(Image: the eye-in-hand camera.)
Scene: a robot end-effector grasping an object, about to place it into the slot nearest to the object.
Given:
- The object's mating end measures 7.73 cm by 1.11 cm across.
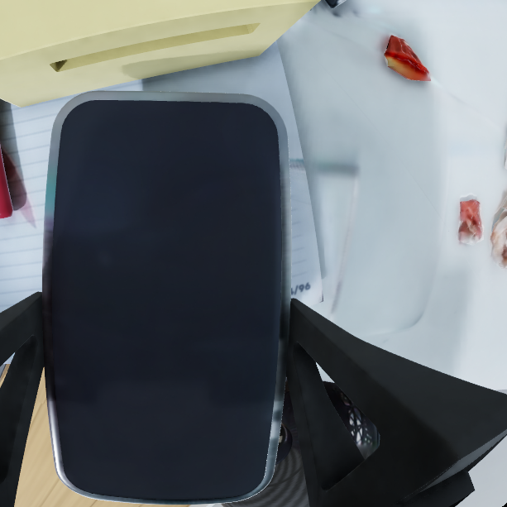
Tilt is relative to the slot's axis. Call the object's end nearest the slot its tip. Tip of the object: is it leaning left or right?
Right.
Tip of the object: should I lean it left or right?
Left.
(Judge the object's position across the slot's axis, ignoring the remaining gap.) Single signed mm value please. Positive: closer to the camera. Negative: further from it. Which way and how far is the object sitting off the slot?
4.6
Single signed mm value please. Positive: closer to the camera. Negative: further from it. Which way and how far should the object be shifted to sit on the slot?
-4.6
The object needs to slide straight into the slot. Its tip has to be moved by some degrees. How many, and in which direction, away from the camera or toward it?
13.1 degrees, toward the camera.
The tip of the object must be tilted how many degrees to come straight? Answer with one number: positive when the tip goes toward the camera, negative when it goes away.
+13.1°
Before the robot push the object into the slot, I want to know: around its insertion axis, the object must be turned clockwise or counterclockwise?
Clockwise
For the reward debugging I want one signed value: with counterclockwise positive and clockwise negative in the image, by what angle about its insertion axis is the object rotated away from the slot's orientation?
3.4°
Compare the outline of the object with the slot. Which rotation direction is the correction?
Clockwise
